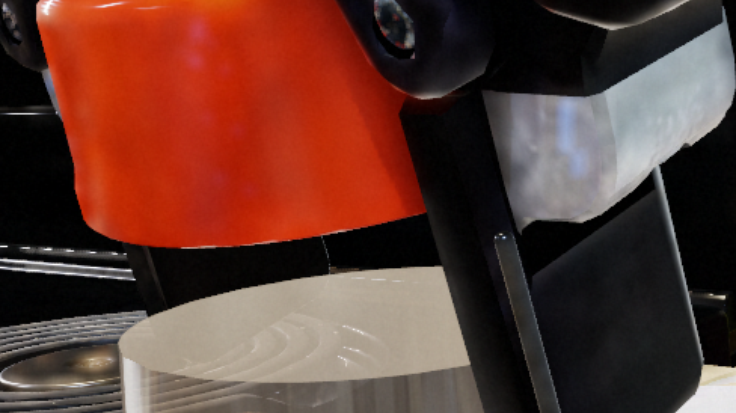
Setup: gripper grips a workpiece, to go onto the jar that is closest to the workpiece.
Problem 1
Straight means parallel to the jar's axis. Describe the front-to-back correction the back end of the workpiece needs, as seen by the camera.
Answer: Leaning away from the camera

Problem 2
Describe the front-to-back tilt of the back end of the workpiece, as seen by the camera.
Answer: Leaning toward the camera

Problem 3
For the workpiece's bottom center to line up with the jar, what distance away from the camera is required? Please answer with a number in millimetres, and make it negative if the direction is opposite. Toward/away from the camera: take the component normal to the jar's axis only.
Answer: +0.6

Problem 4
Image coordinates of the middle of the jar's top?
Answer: (376, 310)

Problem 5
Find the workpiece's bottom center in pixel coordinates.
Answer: (371, 141)

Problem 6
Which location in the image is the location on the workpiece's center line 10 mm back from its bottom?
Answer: (350, 48)

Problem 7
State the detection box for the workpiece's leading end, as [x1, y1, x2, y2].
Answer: [84, 63, 643, 253]

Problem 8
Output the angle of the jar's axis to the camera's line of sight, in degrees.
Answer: 79

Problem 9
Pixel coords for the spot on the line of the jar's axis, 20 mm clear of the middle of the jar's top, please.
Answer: (366, 118)

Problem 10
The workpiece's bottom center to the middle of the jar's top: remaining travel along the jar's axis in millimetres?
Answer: 17.6 mm

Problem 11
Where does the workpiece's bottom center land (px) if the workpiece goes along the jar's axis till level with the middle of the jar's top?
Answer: (380, 311)

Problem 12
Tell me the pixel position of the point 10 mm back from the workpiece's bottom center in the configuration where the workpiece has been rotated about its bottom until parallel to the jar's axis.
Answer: (366, 44)
